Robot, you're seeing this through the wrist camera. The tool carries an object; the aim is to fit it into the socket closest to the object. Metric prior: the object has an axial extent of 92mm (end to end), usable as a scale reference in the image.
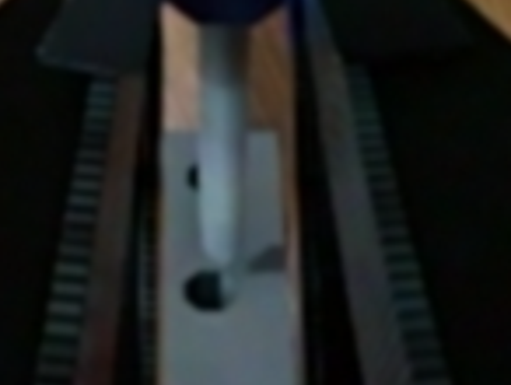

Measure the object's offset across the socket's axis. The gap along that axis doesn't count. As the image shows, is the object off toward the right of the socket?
Yes
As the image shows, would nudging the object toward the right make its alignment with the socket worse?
Yes
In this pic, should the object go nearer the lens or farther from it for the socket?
Nearer
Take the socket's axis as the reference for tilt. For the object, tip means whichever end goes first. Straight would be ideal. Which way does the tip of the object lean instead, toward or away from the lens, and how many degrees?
Away from the lens, 6°
